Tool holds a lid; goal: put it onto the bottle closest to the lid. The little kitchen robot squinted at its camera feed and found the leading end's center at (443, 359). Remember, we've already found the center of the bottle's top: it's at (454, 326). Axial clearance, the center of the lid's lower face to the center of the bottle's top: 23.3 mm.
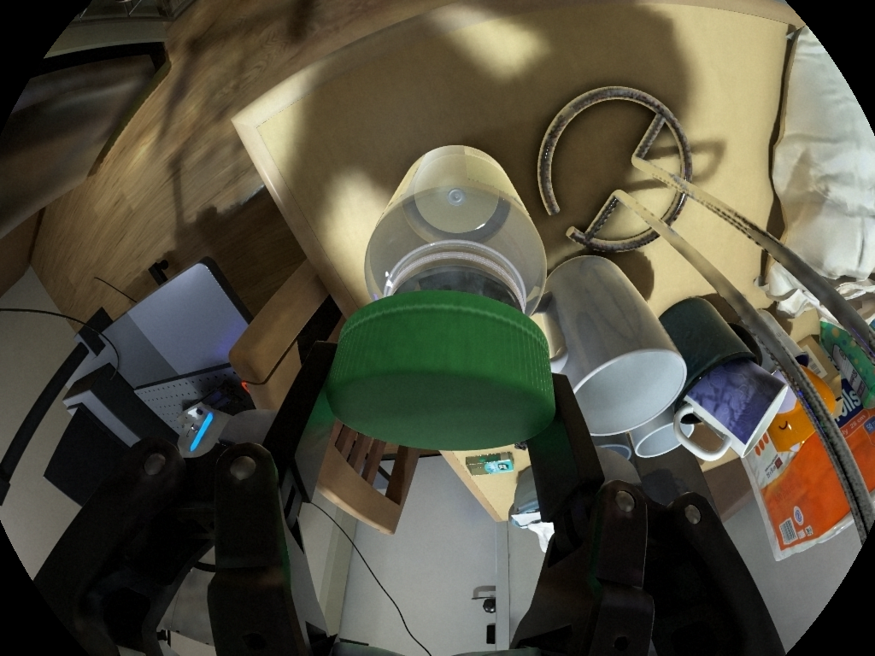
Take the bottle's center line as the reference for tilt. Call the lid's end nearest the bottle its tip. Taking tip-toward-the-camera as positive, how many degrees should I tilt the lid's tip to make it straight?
-14.5 degrees

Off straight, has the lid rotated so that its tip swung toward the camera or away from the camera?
Toward the camera

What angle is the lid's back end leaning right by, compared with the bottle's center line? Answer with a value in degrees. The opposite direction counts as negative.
-0.8

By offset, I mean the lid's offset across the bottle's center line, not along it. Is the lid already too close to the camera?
Yes

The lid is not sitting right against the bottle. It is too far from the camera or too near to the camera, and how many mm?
Too near to the camera, by 7 mm.

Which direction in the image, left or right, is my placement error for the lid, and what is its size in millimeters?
Left, 3 mm

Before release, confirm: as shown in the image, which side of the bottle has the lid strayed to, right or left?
Left

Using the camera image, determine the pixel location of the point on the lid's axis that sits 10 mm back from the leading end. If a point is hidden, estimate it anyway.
(441, 392)

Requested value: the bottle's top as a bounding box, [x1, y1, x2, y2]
[385, 265, 523, 372]

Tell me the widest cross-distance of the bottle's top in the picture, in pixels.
138 px

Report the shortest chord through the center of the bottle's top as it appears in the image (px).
107 px

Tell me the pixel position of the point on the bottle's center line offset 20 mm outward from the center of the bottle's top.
(453, 368)

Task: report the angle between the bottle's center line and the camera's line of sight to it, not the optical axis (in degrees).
39.8°

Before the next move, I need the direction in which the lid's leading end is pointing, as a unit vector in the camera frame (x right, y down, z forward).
[0.07, -0.81, 0.58]

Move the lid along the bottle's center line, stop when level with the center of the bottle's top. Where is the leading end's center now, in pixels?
(446, 310)

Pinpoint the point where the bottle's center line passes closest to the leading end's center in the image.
(453, 376)
